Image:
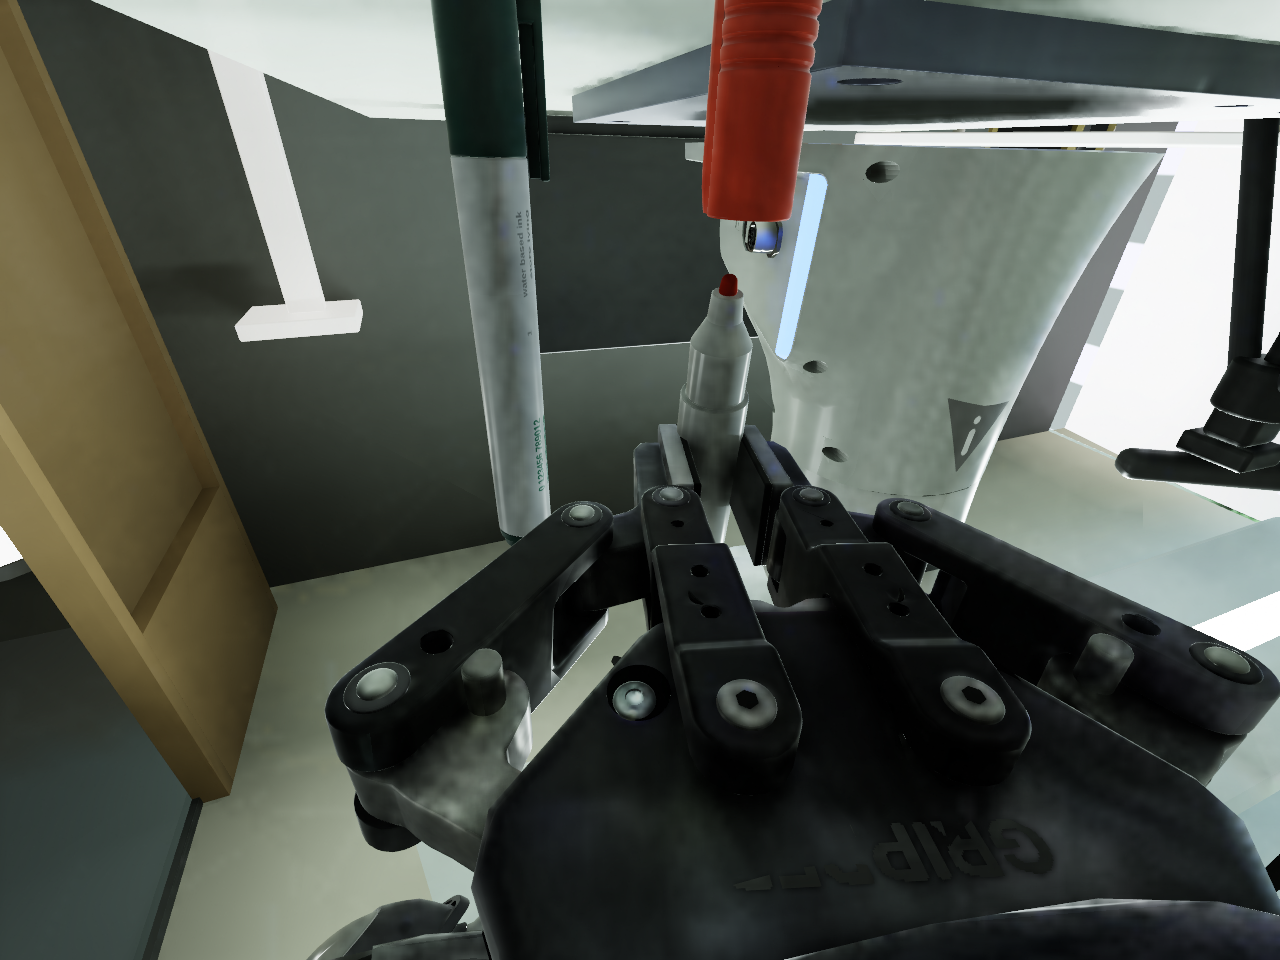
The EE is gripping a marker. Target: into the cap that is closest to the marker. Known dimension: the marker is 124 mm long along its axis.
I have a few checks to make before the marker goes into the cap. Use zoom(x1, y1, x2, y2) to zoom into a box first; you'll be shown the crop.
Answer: zoom(610, 180, 840, 410)
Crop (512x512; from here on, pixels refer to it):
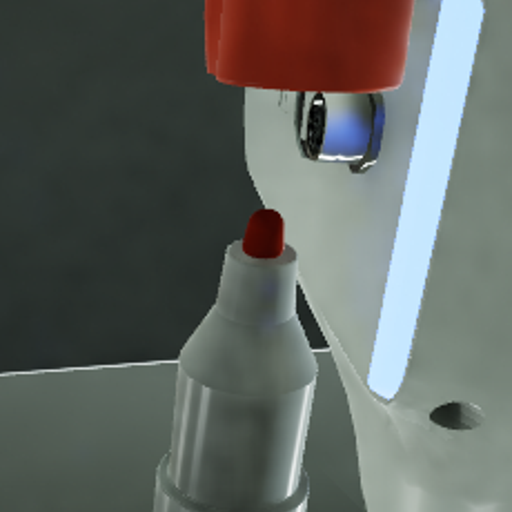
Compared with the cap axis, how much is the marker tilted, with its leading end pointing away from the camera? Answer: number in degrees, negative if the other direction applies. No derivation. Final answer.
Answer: -11
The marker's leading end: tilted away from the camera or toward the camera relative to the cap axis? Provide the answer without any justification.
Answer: Toward
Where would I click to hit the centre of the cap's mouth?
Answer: [306, 81]
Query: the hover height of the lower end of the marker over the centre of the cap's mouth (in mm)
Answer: 12 mm
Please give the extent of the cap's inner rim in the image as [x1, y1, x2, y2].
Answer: [225, 72, 389, 90]
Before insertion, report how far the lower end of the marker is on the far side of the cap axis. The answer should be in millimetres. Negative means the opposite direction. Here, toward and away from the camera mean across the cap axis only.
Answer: 1
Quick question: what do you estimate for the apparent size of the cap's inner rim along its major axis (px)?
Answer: 163 px
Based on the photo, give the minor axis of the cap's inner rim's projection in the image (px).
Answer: 17 px
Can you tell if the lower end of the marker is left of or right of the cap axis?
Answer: Left
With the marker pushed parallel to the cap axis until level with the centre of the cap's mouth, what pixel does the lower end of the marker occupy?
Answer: [279, 78]
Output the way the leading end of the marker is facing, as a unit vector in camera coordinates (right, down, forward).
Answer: [0.02, -0.75, -0.66]
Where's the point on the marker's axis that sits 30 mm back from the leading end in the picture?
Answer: [233, 475]
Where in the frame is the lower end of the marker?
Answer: [267, 210]
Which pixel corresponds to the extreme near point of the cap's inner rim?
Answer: [306, 89]
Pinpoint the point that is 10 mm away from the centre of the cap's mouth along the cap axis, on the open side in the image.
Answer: [295, 197]
